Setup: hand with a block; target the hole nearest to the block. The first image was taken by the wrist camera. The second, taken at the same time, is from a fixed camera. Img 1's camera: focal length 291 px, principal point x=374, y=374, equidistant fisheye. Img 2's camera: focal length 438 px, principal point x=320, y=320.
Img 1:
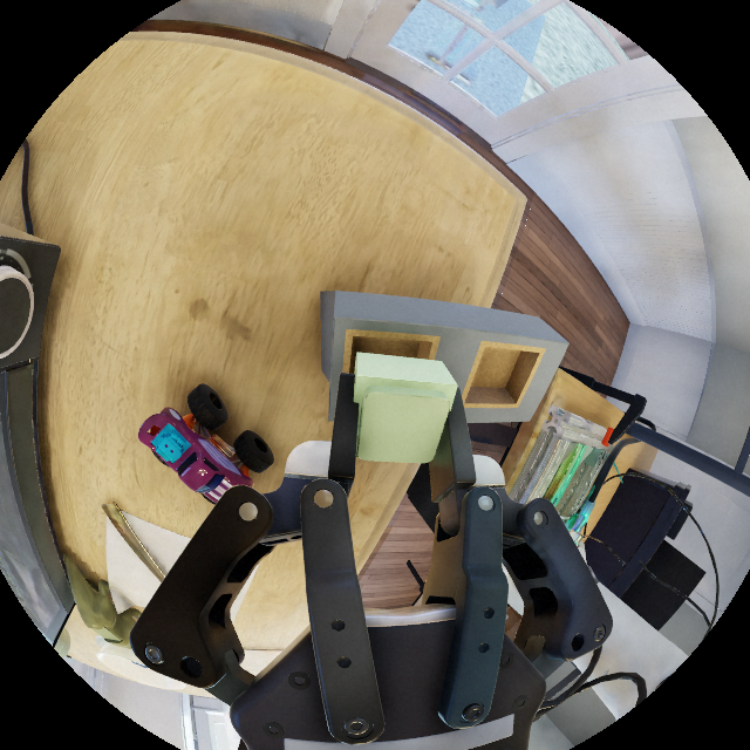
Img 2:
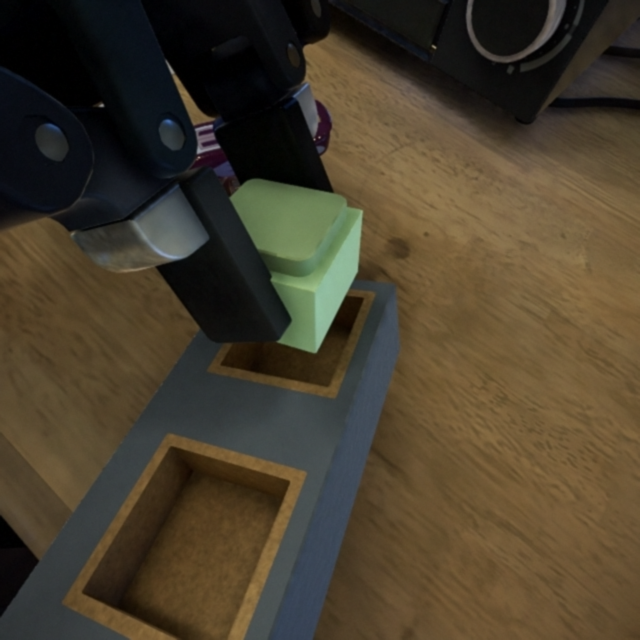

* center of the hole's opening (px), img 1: x=387, y=372
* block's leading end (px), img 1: x=393, y=394
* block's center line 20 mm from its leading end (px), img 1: x=400, y=425
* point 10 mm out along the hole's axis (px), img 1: x=391, y=386
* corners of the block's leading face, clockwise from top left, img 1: x=356, y=351, x=442, y=361, x=424, y=430, x=348, y=424
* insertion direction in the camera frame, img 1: [-0.10, -0.58, 0.81]
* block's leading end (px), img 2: x=281, y=293
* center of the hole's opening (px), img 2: x=294, y=330
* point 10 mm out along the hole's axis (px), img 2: x=286, y=305
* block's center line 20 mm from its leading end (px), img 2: x=276, y=228
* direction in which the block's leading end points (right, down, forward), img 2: [0.00, 0.70, 0.72]
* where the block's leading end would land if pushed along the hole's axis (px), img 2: x=294, y=331
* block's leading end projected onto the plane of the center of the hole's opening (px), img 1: x=388, y=372
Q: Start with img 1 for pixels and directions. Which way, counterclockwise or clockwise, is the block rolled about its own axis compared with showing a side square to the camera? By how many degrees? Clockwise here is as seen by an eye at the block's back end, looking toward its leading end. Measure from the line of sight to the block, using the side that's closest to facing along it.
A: clockwise, 21°
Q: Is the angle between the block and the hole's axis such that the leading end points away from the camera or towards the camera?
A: away
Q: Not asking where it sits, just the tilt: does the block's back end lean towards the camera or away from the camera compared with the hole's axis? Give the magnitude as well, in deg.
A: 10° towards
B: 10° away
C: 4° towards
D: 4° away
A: A
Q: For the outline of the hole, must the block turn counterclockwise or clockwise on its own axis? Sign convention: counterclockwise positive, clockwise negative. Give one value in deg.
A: +1
